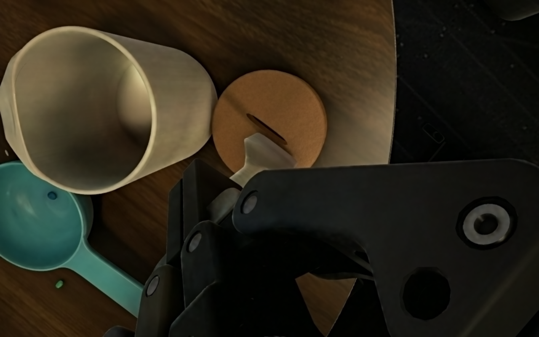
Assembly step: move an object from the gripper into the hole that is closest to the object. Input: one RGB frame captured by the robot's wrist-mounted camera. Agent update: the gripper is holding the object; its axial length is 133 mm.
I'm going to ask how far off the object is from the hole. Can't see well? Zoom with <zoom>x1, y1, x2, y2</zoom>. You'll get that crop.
<zoom>210, 80, 320, 190</zoom>
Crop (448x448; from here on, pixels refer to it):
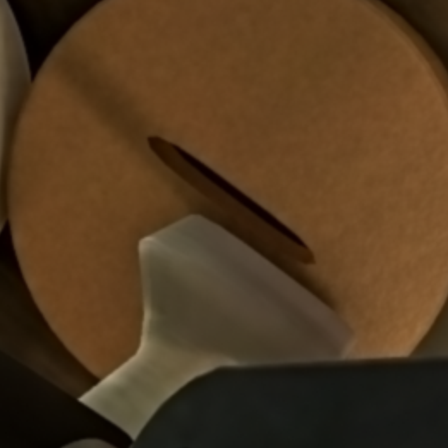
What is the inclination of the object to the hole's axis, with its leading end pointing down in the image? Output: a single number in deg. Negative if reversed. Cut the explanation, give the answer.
-0.8
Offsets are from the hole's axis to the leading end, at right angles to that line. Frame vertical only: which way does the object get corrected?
Toward the top
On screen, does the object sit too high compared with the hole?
No
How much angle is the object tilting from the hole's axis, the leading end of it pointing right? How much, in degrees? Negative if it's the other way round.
0.7
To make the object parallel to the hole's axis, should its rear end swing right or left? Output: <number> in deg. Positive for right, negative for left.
0.7
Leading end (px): (274, 277)
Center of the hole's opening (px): (231, 200)
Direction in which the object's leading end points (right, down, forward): [0.19, -0.21, 0.96]
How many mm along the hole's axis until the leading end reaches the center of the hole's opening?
Can't tell exactly from nearly end-on: about 0 to 24 mm. A side view would help.
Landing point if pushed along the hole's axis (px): (279, 272)
